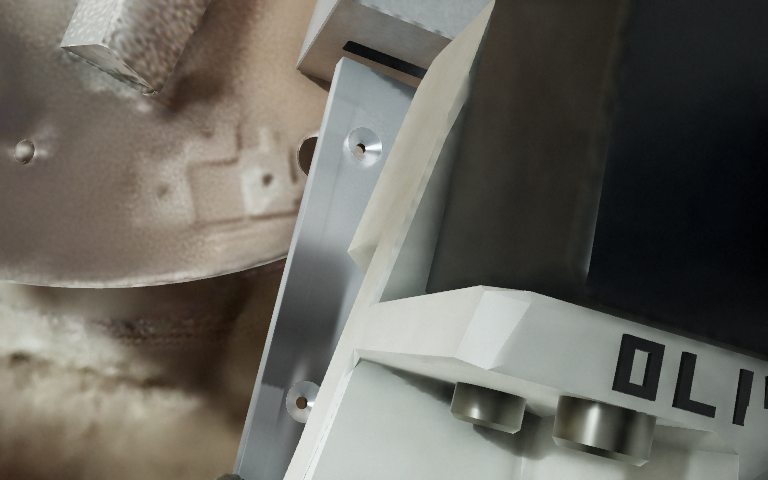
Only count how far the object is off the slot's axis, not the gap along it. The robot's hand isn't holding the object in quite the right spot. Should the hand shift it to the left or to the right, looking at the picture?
It should shift it to the right.
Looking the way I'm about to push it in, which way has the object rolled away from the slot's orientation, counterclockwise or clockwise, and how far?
Clockwise, 7.1°.
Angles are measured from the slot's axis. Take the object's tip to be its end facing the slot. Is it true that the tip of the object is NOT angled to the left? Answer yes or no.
no
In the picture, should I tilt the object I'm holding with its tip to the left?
No
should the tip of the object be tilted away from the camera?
no
